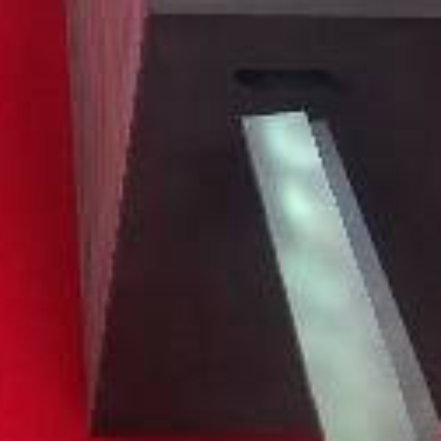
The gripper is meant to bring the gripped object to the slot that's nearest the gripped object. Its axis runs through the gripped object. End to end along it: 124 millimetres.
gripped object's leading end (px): (282, 120)
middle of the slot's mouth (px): (296, 83)
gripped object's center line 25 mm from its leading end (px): (368, 391)
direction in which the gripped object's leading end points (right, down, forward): [-0.28, -0.75, 0.60]
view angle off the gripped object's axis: 55 degrees
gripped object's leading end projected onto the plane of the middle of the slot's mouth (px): (275, 72)
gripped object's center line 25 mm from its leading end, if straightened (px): (317, 385)
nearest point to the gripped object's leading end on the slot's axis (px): (302, 130)
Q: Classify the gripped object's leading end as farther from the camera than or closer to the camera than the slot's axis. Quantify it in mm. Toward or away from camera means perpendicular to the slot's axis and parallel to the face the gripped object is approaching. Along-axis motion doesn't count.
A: closer, 1.7 mm
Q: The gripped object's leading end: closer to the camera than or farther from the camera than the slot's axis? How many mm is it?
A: closer, 1.7 mm
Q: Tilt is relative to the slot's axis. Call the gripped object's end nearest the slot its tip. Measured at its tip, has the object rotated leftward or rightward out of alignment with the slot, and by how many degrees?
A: Leftward, 8°
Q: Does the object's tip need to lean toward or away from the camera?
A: It needs to lean away from the camera.
